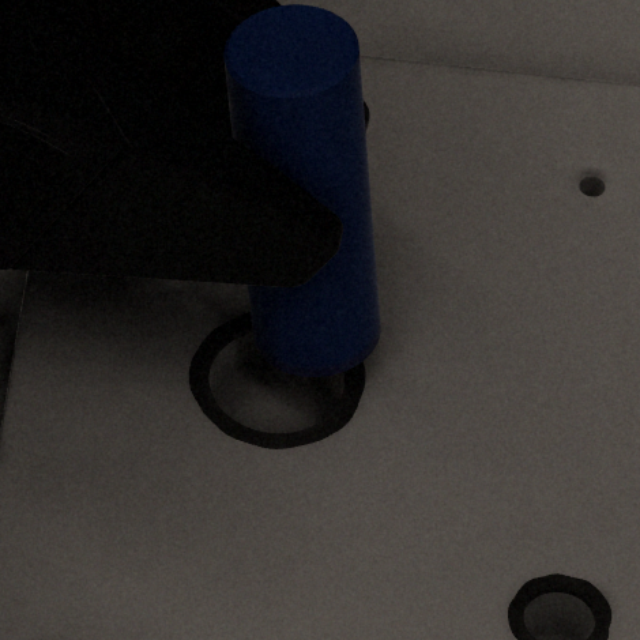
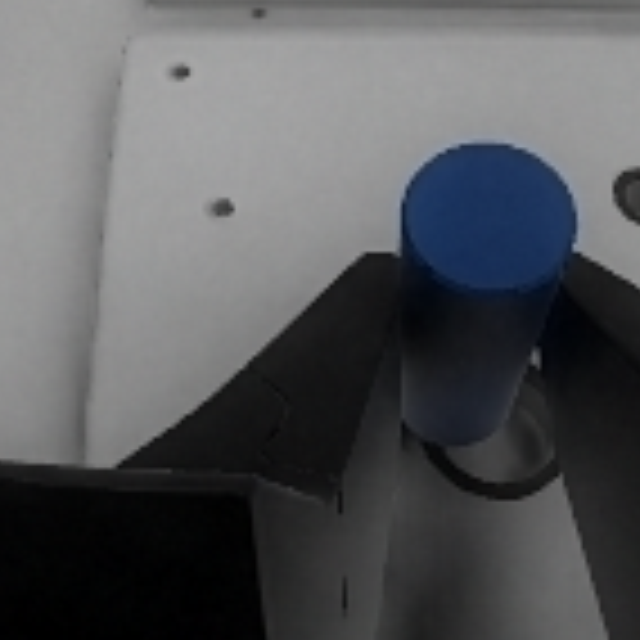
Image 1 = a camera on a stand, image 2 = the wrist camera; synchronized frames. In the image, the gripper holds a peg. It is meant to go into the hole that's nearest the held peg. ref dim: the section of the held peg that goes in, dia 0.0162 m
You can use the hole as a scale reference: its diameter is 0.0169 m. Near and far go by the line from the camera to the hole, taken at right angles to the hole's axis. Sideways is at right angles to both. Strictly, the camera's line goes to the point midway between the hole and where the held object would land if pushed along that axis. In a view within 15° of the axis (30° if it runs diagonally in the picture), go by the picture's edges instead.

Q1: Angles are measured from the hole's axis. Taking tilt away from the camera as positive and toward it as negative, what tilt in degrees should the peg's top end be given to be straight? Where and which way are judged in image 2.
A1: +9°

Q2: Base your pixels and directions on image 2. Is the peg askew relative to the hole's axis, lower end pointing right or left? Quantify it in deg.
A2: Right, 1°

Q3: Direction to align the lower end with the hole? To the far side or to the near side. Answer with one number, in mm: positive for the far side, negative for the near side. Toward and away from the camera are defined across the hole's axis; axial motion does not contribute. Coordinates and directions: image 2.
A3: -1.4
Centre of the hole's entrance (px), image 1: [276, 378]
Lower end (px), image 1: [317, 333]
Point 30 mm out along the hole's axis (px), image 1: [289, 229]
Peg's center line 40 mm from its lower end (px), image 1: [296, 104]
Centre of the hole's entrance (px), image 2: [498, 425]
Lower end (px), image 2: [453, 390]
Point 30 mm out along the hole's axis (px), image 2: [546, 312]
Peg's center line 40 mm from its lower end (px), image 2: [479, 260]
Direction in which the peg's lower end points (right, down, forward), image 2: [-0.02, 0.57, 0.82]
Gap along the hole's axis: 2.5 mm
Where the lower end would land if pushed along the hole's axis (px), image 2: [451, 398]
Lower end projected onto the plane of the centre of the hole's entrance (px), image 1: [316, 345]

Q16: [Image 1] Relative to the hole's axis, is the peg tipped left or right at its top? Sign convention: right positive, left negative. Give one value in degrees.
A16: -7

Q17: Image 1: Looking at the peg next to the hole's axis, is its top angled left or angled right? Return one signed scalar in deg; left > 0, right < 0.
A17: 7
